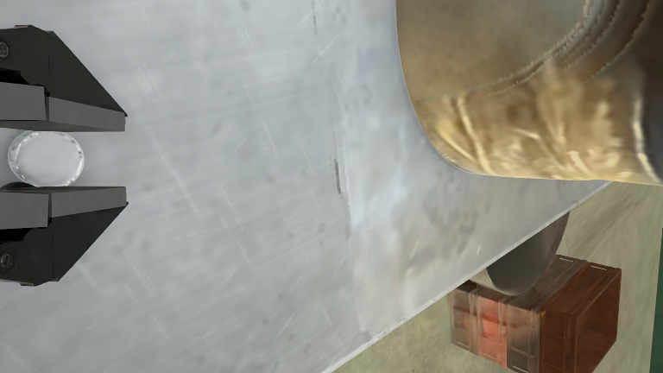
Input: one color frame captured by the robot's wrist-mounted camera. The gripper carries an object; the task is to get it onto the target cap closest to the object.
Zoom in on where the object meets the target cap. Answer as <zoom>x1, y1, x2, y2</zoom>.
<zoom>0, 110, 120, 230</zoom>
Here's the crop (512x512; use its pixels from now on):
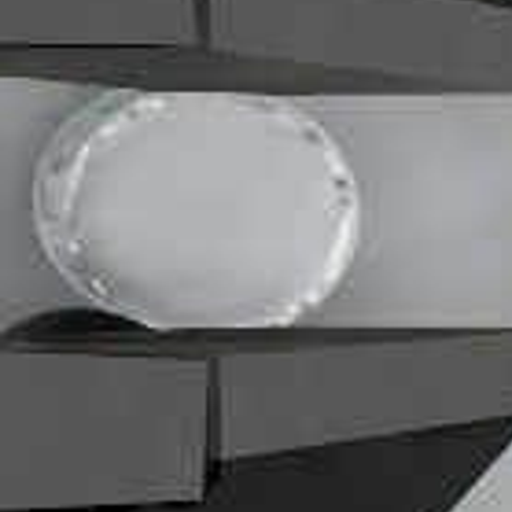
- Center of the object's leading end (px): (217, 212)
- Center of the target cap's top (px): (185, 205)
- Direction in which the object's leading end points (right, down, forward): [-0.43, -0.08, 0.90]
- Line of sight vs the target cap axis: 14 deg

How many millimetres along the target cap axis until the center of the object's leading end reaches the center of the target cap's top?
Can't tell exactly from nearly end-on: about 0 to 15 mm. A side view would help.
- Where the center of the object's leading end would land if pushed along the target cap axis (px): (197, 204)

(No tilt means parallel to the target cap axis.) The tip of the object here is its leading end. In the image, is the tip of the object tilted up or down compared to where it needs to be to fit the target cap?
down

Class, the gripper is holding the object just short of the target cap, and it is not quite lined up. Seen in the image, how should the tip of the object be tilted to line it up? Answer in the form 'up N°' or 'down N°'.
up 6°

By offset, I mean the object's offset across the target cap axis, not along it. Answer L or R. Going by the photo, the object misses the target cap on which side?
R

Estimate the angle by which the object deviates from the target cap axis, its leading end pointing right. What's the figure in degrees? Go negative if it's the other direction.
+17
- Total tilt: 18 deg
